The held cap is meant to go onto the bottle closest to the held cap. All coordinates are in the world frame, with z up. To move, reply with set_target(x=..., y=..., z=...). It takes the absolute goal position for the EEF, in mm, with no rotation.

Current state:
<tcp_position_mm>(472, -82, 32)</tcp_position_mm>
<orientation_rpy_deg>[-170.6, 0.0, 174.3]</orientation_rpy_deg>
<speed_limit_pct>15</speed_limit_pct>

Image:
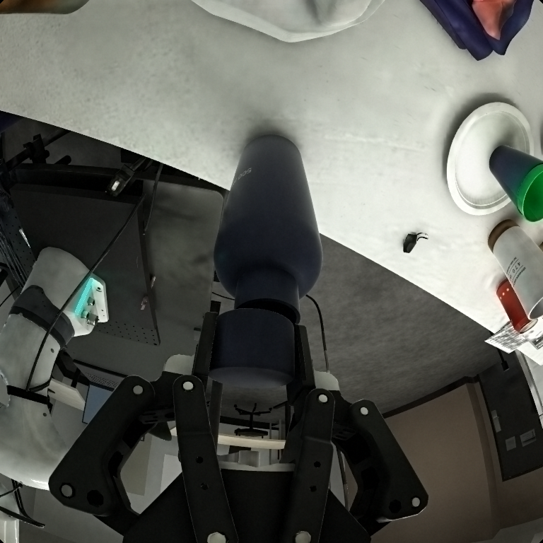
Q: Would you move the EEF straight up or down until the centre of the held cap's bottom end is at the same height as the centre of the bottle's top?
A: set_target(x=472, y=-82, z=26)
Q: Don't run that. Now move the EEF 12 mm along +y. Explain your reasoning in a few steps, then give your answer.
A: Now at (472, -82, 32)
Move by (0, 12, 0)
x: 472 + 0 = 472
y: -82 + 12 = -70
z: 32 + 0 = 32
=> set_target(x=472, y=-70, z=32)
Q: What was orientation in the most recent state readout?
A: [-170.6, 0.0, 174.3]
